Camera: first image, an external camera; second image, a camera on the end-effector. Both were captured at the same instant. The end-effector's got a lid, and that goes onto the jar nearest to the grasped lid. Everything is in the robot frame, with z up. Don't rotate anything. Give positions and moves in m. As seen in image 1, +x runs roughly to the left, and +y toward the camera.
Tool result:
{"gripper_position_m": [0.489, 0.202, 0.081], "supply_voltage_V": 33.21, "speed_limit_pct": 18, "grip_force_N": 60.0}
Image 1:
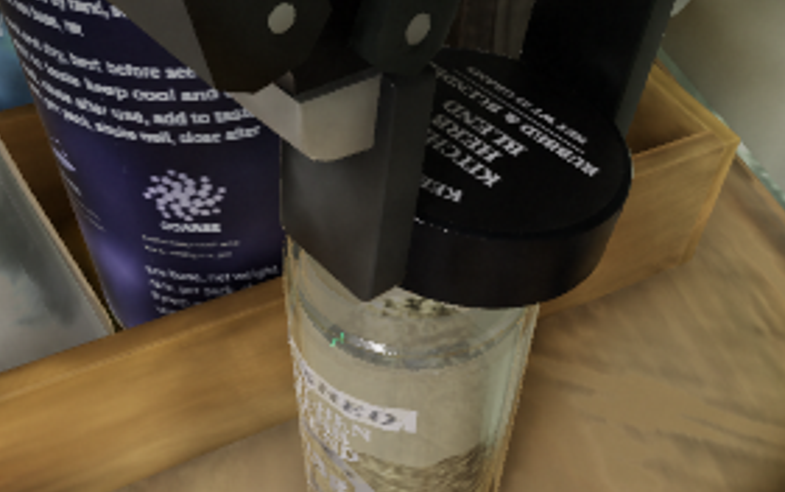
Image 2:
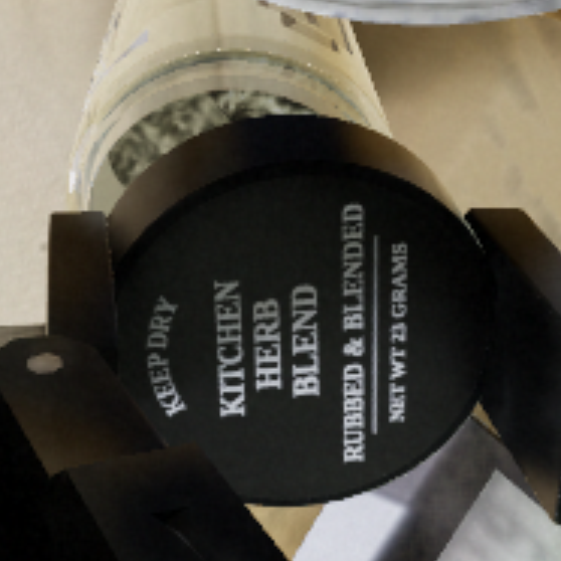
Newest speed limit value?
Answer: 18%
